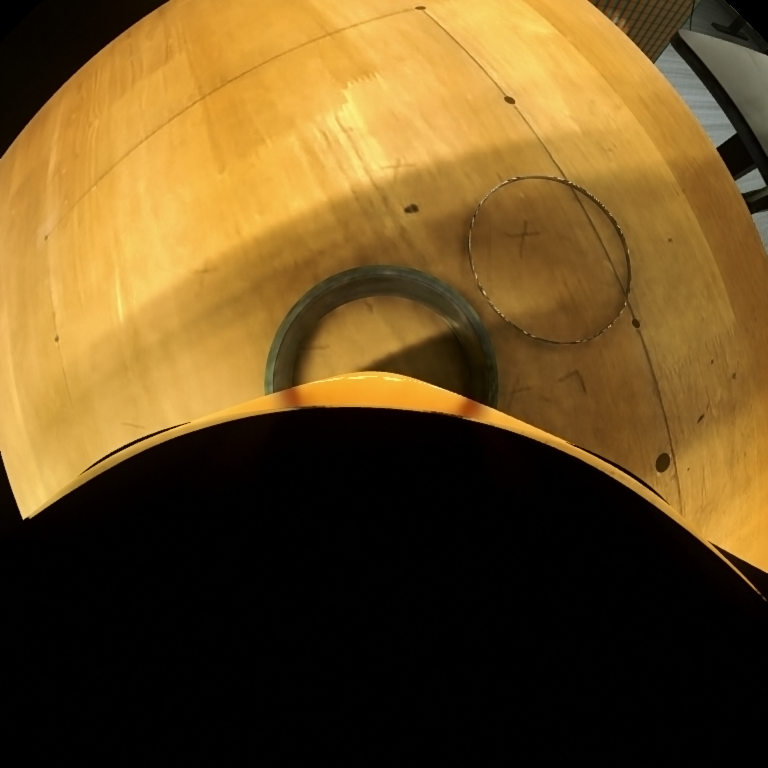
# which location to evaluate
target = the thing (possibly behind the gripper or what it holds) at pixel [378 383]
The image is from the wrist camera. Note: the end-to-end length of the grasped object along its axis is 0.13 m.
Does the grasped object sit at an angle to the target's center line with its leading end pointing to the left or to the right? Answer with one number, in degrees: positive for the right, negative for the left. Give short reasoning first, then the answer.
Leading end at (372, 480)
50 mm back along its center line: (369, 560)
If it were straight, that would be at (342, 555)
The difference has a component of 26.2 px to the right
At about 5.08 px/mm, that's 26.2 / 5.08 = 5.2 mm
Its rear end leans asin(5.2 / 50) = 6° that way, so its leading end points to the left
Answer: -6

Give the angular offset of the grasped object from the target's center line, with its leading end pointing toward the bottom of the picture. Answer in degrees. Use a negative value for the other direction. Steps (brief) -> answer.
Leading end at (372, 480)
50 mm back along its center line: (369, 560)
If it were straight, that would be at (342, 555)
The difference has a component of 3.8 px toward the bottom of the picture
At about 4.27 px/mm, that's 3.8 / 4.27 = 0.9 mm
Its rear end leans asin(0.9 / 50) = 1° that way, so its leading end points toward the top of the picture
Answer: -1

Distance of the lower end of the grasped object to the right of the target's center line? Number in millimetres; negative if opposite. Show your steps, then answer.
Leading end at (372, 480), target at (378, 383)
Gap along the axis ≈ 6.2 mm
Pushed straight in, it lands at (374, 475)
Its miss has a component of 3.7 px to the left
Scale that way ≈ 2.95 px/mm
Offset = 3.7 / 2.95 = 1.3 mm
Answer: -1.3

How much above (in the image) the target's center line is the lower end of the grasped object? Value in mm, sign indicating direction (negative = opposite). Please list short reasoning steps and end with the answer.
Leading end at (372, 480), target at (378, 383)
Gap along the axis ≈ 6.2 mm
Pushed straight in, it lands at (374, 475)
Its miss has a component of 92.1 px toward the bottom of the picture
Scale that way ≈ 2.92 px/mm
Offset = 92.1 / 2.92 = 31.5 mm
Answer: -31.5

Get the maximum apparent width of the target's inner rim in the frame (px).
218

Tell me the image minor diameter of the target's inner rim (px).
214

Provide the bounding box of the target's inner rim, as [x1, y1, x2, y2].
[273, 274, 488, 490]

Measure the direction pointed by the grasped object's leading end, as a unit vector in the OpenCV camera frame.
[-0.02, -0.05, 1.00]

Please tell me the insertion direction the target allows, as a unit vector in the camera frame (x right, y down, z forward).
[0.09, -0.04, 1.00]

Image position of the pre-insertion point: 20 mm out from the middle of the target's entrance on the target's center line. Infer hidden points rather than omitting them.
(370, 386)

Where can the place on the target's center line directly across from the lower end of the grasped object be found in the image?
(376, 384)
